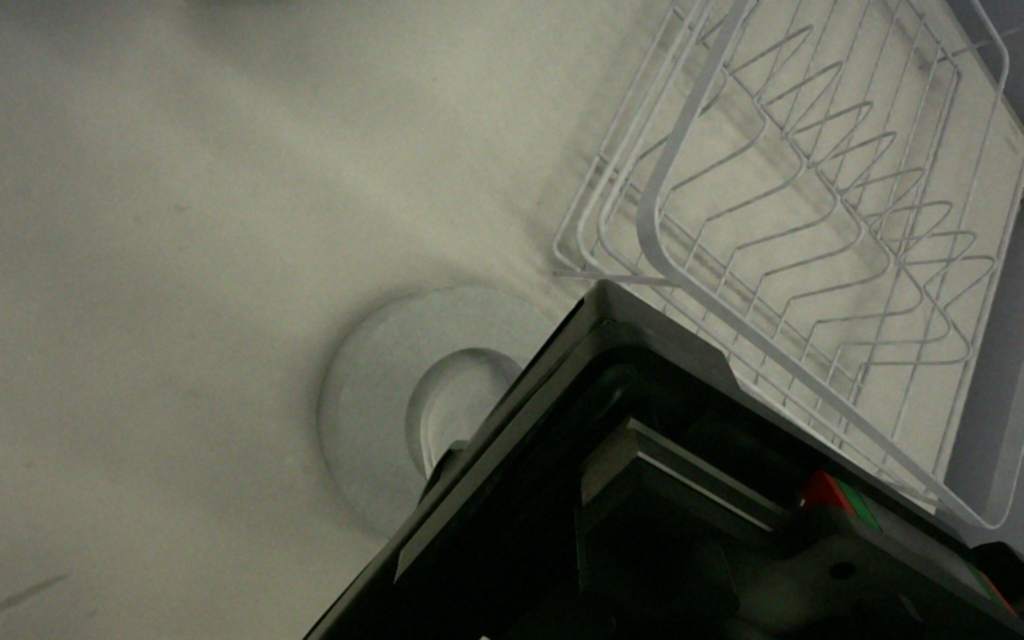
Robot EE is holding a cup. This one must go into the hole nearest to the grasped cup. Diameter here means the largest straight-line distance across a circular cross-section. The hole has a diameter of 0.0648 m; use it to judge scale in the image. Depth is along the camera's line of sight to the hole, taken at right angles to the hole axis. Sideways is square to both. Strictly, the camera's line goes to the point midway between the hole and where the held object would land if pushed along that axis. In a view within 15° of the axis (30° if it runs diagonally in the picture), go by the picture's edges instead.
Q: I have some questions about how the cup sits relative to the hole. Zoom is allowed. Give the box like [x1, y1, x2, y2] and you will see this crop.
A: [340, 280, 590, 530]
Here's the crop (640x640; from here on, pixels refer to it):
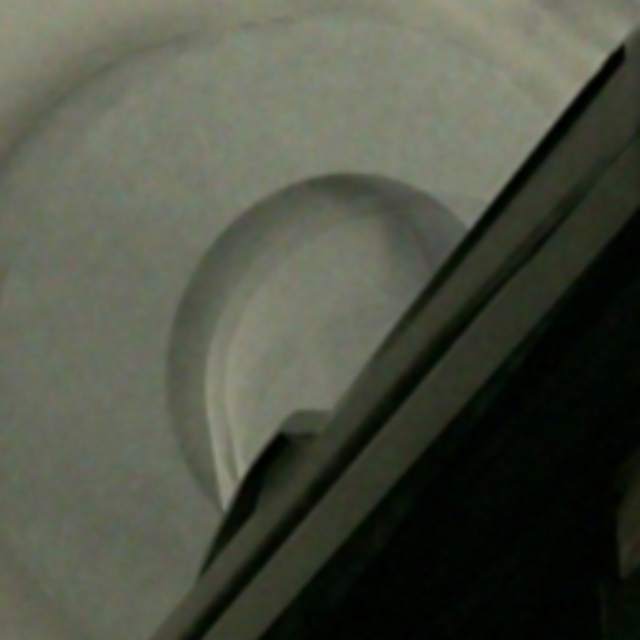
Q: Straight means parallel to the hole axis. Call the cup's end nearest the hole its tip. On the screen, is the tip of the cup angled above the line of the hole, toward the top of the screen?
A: Yes
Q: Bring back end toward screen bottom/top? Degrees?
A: Toward screen top, 22°
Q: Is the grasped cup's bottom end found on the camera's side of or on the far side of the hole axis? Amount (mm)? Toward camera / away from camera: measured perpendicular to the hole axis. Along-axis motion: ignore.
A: 0 mm
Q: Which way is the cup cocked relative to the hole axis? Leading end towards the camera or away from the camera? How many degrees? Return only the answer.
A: 15 deg away
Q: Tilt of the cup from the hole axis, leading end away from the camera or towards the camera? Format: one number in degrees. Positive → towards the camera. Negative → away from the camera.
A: -15
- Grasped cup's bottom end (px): (411, 384)
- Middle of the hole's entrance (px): (347, 361)
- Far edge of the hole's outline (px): (498, 413)
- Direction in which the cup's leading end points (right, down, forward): [-0.12, -0.25, 0.96]
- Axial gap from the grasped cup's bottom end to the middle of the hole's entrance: 24 mm
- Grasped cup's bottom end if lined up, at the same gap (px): (413, 383)
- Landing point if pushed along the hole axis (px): (345, 361)
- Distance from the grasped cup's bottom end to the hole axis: 0 mm
